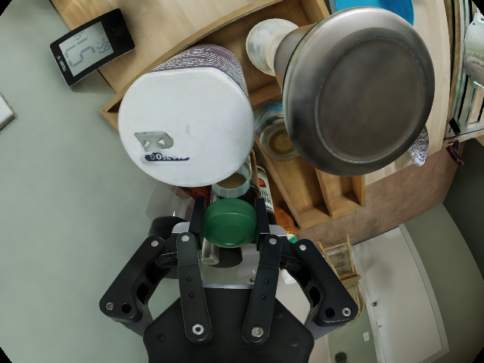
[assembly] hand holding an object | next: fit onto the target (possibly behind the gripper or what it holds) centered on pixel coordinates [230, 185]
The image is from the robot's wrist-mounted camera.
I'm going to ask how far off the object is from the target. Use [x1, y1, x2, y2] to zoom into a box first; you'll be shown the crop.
[150, 150, 270, 270]
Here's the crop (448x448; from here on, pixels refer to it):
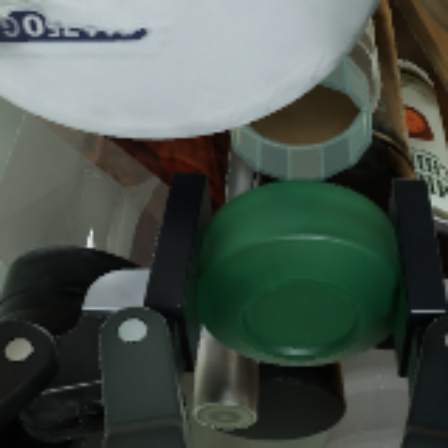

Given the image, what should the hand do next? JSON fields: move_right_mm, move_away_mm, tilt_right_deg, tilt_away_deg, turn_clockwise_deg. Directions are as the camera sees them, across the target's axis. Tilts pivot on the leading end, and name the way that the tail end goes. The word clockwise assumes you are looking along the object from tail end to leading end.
{"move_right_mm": 0.6, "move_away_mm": 0.2, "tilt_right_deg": 0, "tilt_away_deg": 5, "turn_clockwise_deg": 0}

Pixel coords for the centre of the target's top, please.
[301, 133]

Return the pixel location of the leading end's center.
[299, 250]

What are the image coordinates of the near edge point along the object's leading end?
[298, 178]

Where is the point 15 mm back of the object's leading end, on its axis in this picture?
[300, 307]

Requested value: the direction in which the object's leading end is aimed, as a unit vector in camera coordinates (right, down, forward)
[-0.05, -0.61, 0.79]

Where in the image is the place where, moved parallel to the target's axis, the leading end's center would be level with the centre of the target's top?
[298, 133]

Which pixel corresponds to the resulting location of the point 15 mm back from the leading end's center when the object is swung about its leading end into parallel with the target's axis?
[300, 312]
